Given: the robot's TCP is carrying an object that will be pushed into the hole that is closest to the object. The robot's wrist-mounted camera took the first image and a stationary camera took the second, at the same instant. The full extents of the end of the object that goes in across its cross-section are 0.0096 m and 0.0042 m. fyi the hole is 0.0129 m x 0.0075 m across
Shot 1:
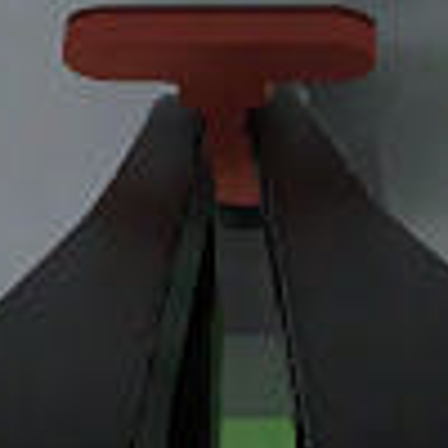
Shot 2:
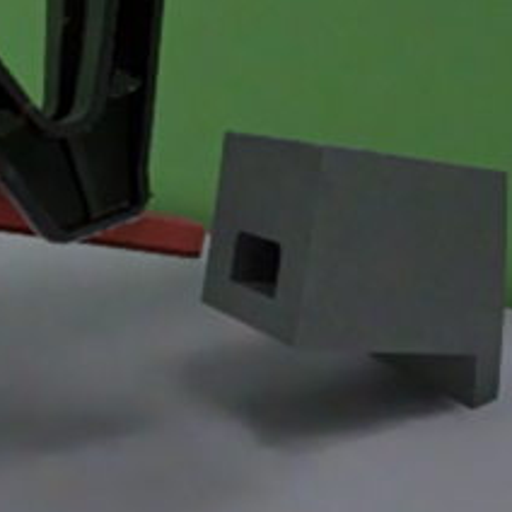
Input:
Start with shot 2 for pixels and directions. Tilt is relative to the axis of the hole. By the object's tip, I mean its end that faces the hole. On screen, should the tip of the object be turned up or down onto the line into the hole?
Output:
up

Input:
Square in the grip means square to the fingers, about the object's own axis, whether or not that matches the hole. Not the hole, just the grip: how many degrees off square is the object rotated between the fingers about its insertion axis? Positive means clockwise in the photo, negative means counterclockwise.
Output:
6.8°

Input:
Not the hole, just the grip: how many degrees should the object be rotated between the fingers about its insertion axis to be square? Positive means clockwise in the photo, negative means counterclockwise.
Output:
-6.8°

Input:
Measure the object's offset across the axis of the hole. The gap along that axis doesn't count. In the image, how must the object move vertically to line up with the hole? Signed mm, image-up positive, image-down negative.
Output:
-3 mm

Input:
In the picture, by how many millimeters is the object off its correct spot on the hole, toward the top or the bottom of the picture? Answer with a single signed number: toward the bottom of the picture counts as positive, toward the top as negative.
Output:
-3 mm

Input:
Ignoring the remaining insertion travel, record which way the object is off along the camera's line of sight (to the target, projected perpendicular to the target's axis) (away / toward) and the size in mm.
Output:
Toward, 3 mm

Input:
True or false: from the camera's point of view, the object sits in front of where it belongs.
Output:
True
